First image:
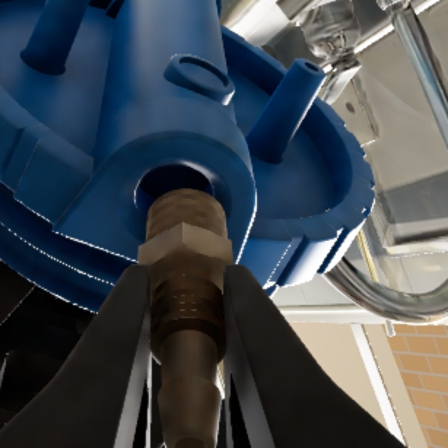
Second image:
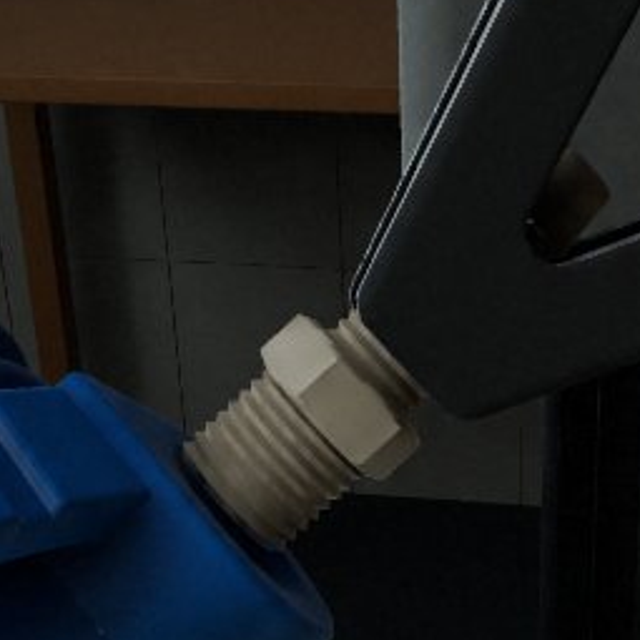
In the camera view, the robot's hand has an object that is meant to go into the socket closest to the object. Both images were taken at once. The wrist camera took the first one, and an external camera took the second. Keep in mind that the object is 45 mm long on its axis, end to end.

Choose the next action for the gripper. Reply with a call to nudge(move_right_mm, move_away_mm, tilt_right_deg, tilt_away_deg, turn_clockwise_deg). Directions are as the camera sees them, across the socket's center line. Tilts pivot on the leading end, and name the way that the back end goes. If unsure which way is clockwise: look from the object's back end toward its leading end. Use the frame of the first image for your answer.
nudge(-1.9, -2.3, 1, -2, 0)
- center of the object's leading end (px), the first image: (186, 218)
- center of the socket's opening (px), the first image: (174, 205)
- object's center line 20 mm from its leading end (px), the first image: (187, 302)
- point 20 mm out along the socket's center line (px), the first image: (176, 283)
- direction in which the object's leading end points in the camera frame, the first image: [0.02, -0.48, 0.88]
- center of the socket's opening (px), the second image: (238, 521)
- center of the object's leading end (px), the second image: (228, 501)
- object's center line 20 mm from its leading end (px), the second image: (389, 354)
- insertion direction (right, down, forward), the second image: [-0.76, 0.65, 0.05]
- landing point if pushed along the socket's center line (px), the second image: (221, 507)
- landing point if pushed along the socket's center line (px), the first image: (185, 215)
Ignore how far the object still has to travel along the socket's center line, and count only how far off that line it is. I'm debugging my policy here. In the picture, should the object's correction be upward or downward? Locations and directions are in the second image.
Downward
